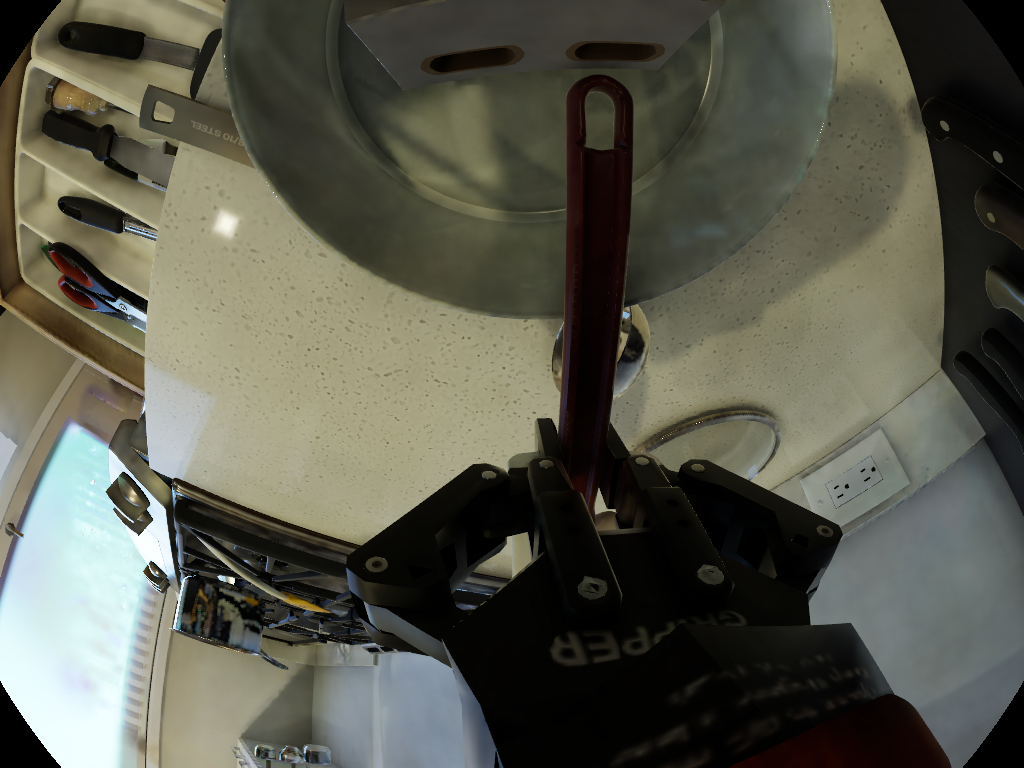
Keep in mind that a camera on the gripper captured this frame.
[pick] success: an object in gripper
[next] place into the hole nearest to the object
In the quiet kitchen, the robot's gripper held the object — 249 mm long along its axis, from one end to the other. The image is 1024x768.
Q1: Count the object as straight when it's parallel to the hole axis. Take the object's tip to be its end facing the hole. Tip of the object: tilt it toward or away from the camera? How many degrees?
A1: Away, 3°

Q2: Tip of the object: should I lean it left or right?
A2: Left.

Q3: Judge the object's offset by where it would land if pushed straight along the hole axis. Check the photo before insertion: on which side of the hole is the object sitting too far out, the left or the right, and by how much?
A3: The left, 5.7 mm

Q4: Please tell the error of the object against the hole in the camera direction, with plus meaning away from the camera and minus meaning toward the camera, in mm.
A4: +10.5 mm
